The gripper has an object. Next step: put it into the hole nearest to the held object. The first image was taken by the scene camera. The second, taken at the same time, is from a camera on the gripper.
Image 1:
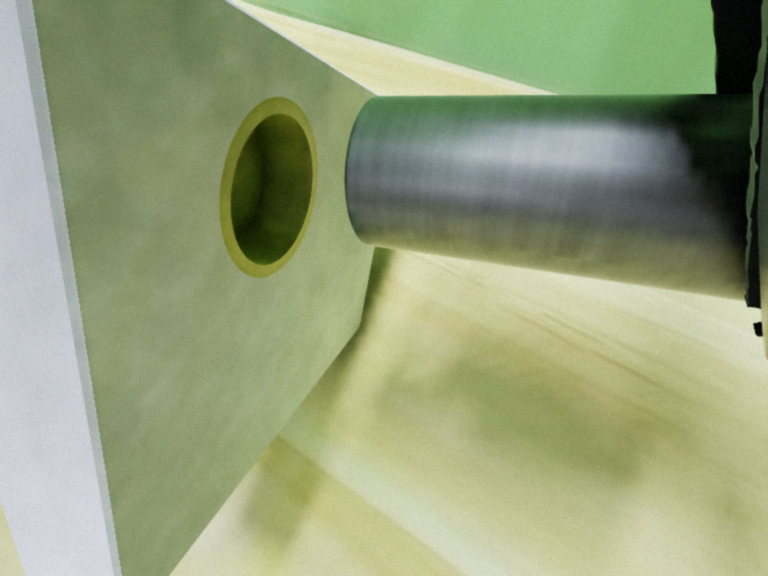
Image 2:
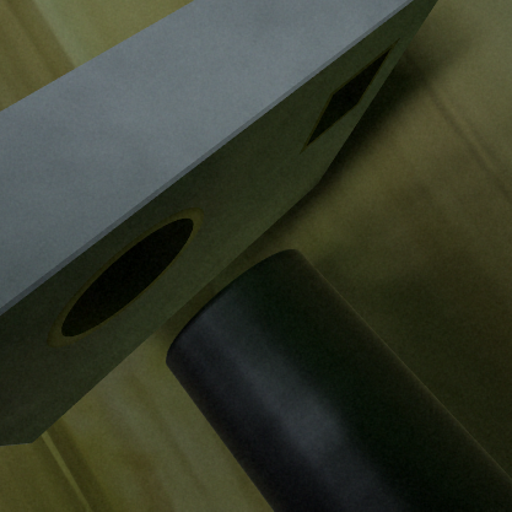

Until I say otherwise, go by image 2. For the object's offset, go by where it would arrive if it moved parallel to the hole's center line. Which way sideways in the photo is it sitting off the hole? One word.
right

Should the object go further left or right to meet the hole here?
left

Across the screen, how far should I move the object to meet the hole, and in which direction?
10.2 mm to the left

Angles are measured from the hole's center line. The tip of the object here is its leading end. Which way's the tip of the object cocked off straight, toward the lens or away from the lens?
Away

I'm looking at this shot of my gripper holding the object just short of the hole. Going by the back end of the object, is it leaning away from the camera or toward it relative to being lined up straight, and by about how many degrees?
Toward the camera, 9°

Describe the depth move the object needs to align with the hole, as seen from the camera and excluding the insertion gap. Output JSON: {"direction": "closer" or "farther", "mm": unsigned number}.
{"direction": "farther", "mm": 5.8}

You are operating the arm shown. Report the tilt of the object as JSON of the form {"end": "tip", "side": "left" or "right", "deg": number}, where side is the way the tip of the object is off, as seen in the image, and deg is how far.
{"end": "tip", "side": "right", "deg": 5}

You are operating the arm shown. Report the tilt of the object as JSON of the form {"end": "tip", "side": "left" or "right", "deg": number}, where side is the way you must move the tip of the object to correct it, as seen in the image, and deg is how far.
{"end": "tip", "side": "left", "deg": 5}
